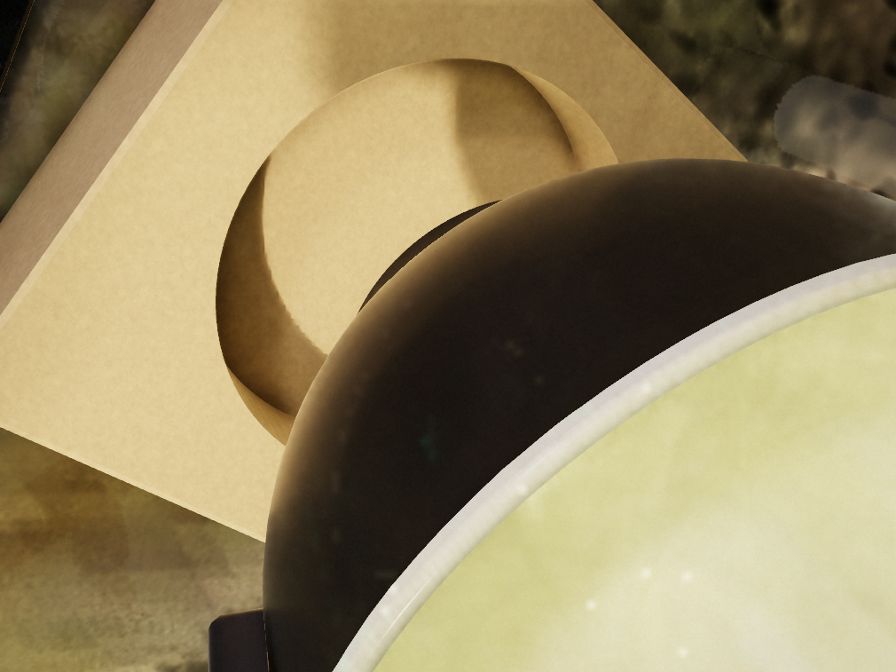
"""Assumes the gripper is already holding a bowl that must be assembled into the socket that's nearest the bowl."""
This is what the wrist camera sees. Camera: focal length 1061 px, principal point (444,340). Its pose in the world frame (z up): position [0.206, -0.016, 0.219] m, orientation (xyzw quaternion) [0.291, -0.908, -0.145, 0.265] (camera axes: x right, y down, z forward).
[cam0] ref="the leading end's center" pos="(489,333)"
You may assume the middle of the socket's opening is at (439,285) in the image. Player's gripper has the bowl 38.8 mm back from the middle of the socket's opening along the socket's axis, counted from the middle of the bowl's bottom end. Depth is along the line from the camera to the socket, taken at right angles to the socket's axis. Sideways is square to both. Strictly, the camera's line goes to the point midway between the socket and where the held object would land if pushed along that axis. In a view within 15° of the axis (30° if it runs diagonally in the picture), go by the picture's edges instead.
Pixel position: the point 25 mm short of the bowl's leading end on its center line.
(566,430)

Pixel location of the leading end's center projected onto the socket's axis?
(528,370)

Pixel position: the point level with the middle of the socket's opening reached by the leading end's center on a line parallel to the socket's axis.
(403,251)

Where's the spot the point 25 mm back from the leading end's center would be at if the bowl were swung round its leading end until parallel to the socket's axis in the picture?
(563,404)

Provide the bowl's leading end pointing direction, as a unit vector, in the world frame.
[0.16, -0.13, -0.98]

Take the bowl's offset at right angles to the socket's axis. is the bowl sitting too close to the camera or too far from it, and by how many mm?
too close to the camera, 11.5 mm

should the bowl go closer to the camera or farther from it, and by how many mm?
farther from the camera, 11.5 mm

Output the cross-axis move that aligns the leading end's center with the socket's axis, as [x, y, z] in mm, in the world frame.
[-11.4, 1.5, 0.0]

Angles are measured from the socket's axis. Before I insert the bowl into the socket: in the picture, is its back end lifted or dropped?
Dropped

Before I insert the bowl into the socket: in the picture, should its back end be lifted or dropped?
Lifted

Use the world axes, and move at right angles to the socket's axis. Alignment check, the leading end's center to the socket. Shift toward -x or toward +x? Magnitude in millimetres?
-x, 11.4 mm

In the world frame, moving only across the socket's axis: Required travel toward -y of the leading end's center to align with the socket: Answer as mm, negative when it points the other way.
-1.5

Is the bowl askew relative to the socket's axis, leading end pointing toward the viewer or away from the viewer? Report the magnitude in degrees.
Toward, 10°

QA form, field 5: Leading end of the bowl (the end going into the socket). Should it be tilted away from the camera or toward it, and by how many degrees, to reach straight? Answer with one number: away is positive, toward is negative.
10°
